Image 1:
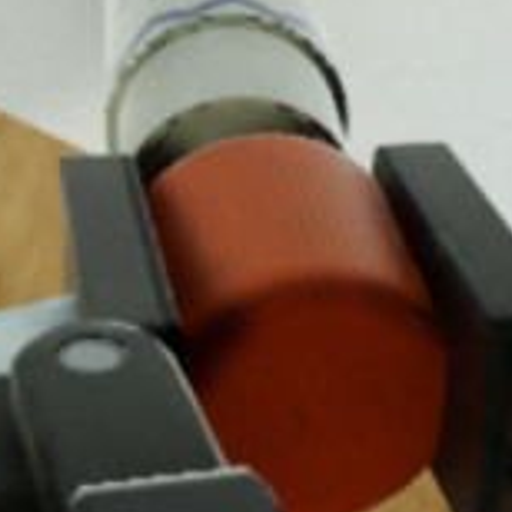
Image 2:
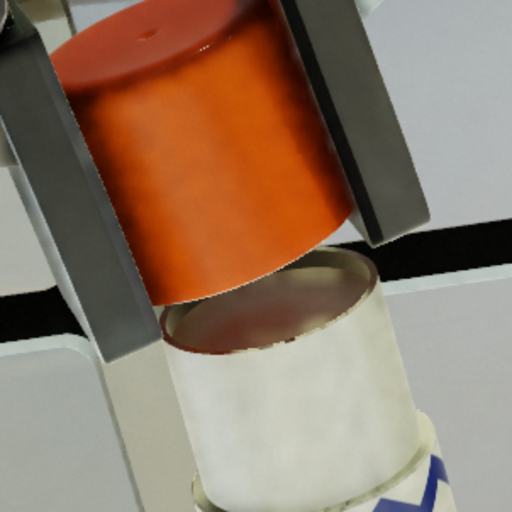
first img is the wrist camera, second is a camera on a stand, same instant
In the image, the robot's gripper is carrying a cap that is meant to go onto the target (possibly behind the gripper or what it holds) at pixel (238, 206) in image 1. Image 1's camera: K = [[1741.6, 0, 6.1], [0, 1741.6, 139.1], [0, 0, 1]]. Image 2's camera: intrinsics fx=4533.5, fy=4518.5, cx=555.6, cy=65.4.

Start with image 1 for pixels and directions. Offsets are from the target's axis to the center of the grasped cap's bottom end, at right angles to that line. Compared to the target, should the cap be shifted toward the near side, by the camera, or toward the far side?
Toward the near side, 2.4 mm.
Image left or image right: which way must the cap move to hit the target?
Image left
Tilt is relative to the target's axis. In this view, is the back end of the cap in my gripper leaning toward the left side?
No
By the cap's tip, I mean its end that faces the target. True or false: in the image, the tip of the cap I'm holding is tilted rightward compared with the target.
False
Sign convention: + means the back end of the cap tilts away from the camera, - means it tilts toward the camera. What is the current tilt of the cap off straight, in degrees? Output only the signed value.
+6.1
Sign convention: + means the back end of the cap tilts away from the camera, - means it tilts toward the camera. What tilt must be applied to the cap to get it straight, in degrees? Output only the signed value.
-6.1
